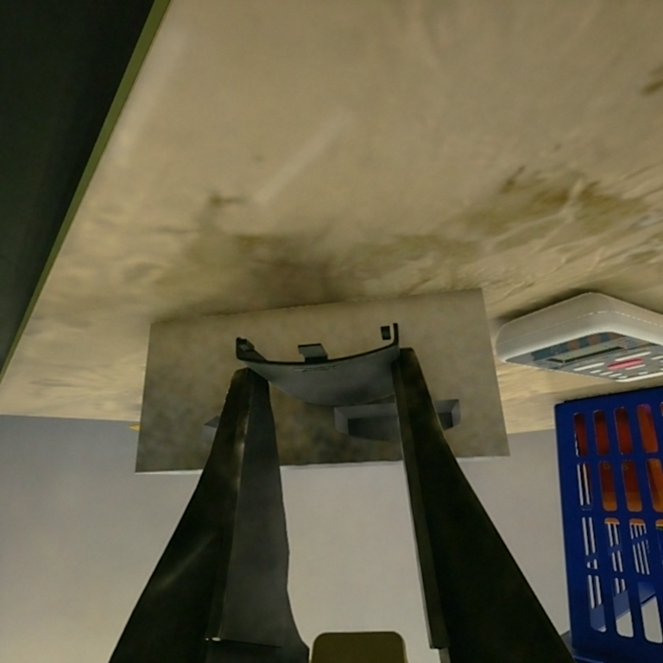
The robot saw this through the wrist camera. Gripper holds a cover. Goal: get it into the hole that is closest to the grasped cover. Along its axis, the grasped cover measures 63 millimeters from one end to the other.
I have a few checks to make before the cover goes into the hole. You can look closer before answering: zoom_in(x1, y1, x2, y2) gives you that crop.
zoom_in(190, 200, 560, 570)
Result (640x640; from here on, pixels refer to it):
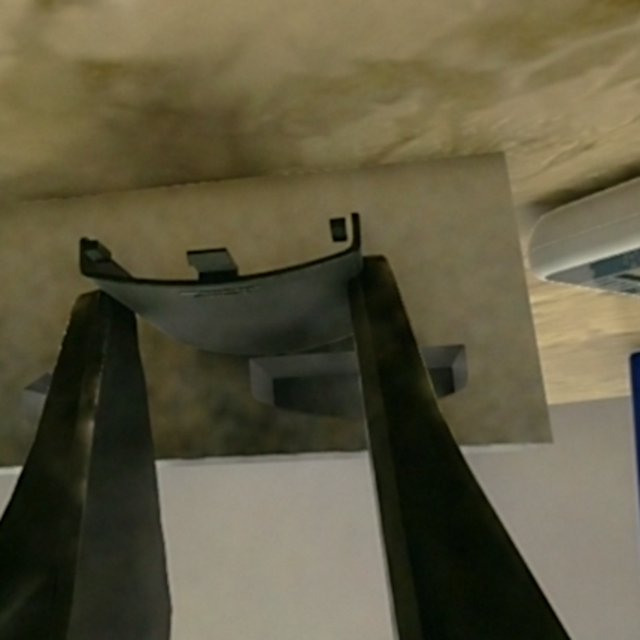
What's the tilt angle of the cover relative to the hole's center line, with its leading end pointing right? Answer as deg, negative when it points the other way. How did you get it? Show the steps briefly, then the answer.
Leading end at x=271, y=334
50 mm back along its center line: x=224, y=268
If it were straight, that would be at x=218, y=269
The difference has a component of 6.7 px right
At about 6.98 px/mm, that's 6.7 / 6.98 = 1.0 mm
Its tail end leans asin(1.0 / 50) = 1° that way, so its leading end points left
So: -1
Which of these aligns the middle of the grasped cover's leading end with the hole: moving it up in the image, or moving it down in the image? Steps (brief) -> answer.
Leading end at x=271, y=334, hole at x=357, y=383
Gap along the axis ≈ 1.3 mm
Pushed straight in, it lands at x=272, y=335
Its miss has a component of 50.2 px up in the image
Scale that way ≈ 5.02 px/mm
Offset = 50.2 / 5.02 = 10.0 mm
So: Down
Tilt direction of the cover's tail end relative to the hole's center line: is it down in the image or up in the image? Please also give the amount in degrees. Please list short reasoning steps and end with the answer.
Leading end at x=271, y=334
50 mm back along its center line: x=224, y=268
If it were straight, that would be at x=218, y=269
The difference has a component of 0.0 px down in the image
At about 6.9 px/mm, that's 0.0 / 6.9 = 0.0 mm
Its tail end leans asin(0.0 / 50) = 0° that way
So: 0°
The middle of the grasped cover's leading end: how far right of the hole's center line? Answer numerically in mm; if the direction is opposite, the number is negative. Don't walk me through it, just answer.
-16.7
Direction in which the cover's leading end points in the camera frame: [0.16, 0.32, 0.93]
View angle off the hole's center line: 7°
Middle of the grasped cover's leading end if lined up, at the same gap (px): x=357, y=382
